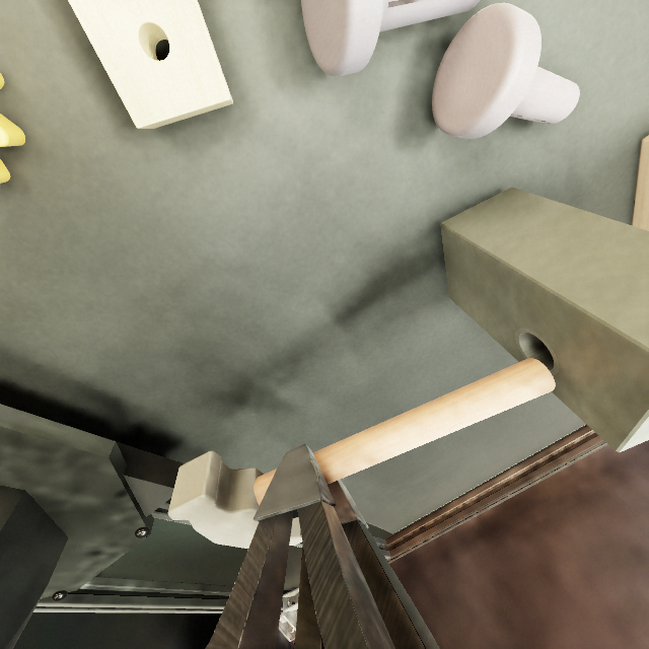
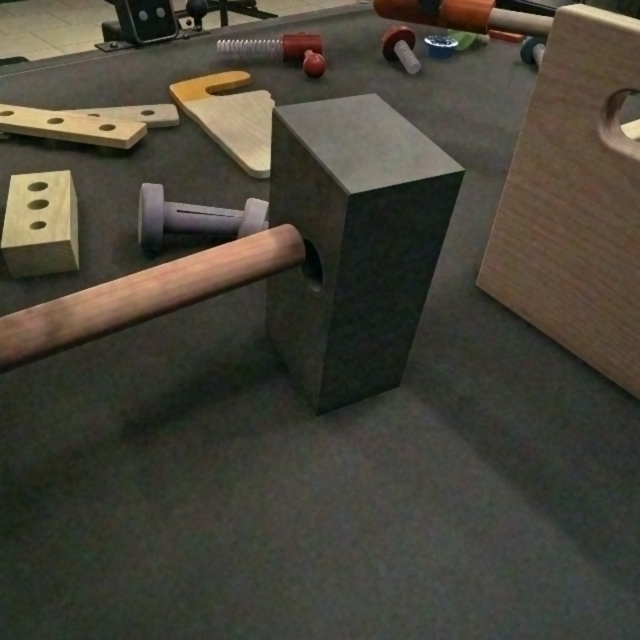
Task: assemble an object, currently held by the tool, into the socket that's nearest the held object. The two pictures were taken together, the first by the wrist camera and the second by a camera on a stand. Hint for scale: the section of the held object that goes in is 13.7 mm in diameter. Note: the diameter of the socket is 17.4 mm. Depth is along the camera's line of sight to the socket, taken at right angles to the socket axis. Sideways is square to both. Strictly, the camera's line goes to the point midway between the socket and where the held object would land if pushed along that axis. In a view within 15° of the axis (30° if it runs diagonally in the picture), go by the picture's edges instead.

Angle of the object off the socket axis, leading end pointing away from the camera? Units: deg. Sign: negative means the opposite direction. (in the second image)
0.6

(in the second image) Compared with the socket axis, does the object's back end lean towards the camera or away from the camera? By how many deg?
Towards, 0.6 deg

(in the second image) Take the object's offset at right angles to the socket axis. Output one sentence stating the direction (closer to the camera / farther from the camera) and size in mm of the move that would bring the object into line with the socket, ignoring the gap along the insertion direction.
Move it 5.8 mm farther from the camera.

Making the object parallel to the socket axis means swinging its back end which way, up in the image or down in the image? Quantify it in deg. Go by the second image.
Up, 5.2 deg

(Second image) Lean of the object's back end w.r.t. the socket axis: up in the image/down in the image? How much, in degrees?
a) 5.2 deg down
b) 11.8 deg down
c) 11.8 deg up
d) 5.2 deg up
a
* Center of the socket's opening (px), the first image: (535, 351)
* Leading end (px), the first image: (543, 372)
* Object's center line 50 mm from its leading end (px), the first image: (421, 424)
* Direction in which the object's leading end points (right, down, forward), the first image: [0.88, -0.45, -0.15]
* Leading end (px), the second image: (297, 243)
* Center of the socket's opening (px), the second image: (310, 265)
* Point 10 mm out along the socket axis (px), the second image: (282, 272)
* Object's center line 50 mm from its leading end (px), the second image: (140, 298)
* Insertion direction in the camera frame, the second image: [0.89, -0.27, 0.37]
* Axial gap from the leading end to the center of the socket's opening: 5.0 mm
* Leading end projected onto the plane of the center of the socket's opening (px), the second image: (311, 240)
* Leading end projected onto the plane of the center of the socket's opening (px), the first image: (555, 366)

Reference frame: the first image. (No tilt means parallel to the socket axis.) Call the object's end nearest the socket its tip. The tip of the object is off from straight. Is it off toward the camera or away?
toward
